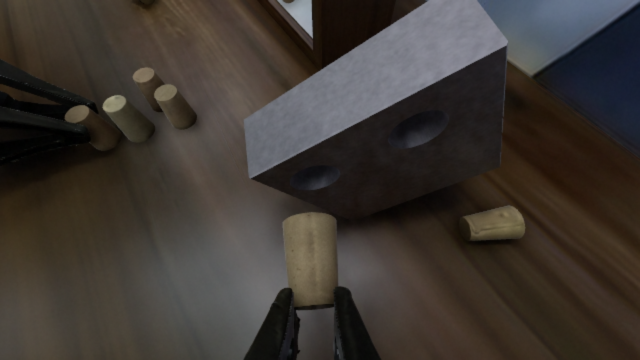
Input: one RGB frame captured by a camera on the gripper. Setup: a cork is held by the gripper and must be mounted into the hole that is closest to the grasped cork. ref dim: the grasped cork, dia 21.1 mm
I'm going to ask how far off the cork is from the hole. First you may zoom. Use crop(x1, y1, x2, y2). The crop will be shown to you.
crop(190, 130, 390, 330)
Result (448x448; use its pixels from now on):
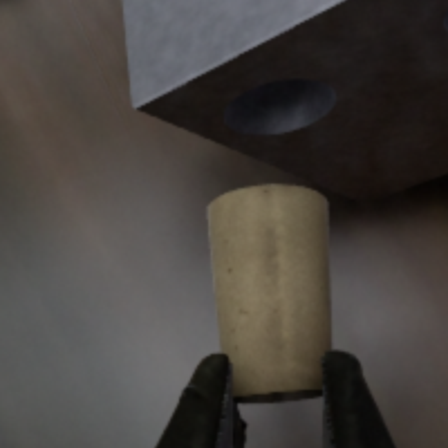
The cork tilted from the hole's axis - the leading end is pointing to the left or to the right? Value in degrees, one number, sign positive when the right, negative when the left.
7
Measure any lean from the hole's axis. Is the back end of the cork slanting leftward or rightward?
It slants leftward.
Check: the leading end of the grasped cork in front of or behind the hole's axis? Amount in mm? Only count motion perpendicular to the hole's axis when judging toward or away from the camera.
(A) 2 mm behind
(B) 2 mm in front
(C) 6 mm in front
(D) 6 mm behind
B
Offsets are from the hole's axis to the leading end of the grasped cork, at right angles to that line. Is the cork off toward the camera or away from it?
toward
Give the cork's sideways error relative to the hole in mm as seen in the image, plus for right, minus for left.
-6 mm
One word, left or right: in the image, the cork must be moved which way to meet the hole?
right
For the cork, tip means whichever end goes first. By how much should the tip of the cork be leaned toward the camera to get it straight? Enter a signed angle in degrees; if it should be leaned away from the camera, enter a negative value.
4°
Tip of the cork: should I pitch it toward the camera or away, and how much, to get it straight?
Toward, 4°
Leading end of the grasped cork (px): [267, 207]
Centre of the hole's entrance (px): [280, 109]
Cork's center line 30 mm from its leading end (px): [279, 395]
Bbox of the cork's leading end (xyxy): [207, 183, 327, 228]
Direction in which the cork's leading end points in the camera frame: [-0.08, -0.86, 0.50]
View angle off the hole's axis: 63°
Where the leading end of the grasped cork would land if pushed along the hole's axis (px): [249, 110]
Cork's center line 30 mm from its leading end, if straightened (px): [302, 392]
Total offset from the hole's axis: 6 mm
